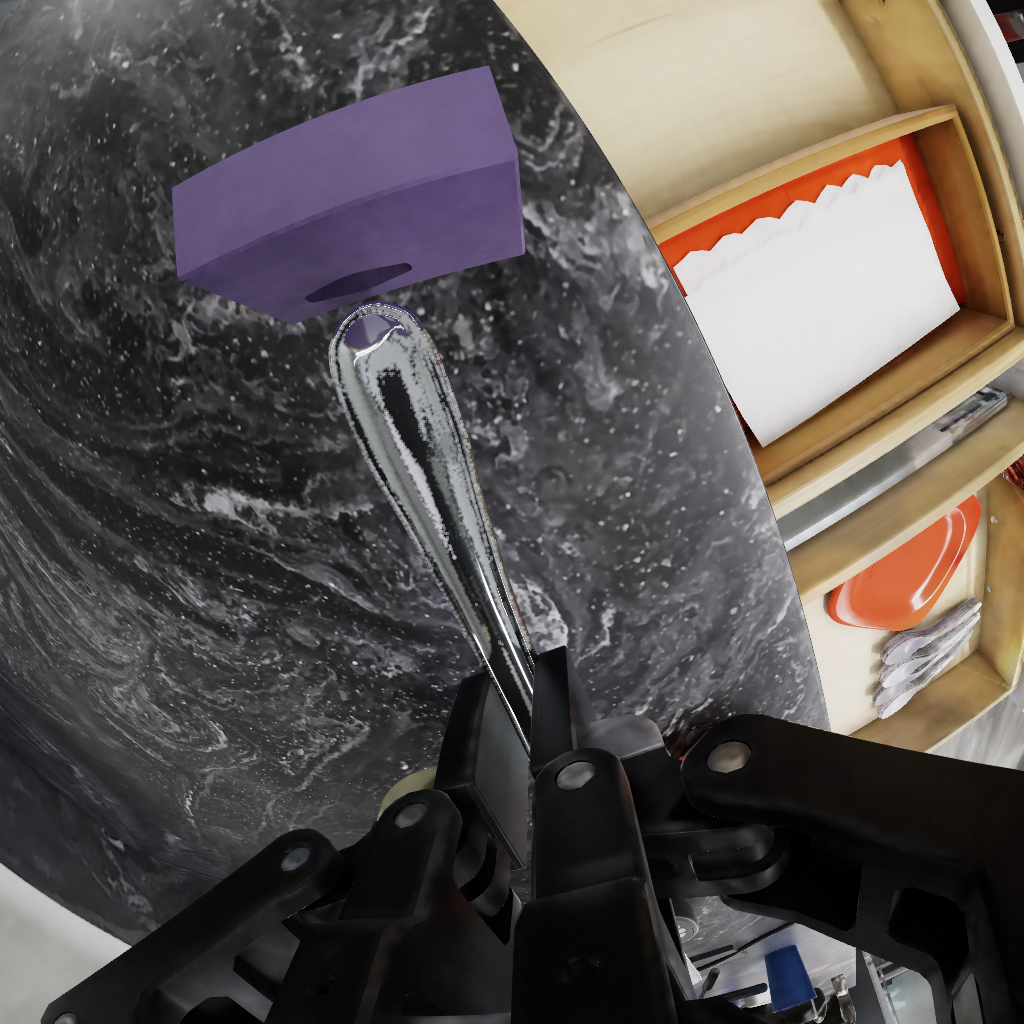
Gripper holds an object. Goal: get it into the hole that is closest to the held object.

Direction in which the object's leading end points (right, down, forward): [-0.38, -0.91, -0.16]
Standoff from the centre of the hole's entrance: 6.9 mm
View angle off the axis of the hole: 69°
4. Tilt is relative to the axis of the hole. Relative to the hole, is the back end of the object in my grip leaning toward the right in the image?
Yes
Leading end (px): x=360, y=306
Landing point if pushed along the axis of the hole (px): x=353, y=273
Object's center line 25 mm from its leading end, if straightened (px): x=389, y=435
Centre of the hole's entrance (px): x=357, y=282
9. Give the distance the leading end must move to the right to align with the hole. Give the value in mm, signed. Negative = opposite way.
0.4
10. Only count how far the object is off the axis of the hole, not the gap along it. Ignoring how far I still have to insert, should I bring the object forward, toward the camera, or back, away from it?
I should bring it back.
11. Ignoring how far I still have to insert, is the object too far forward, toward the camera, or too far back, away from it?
It's too far forward.
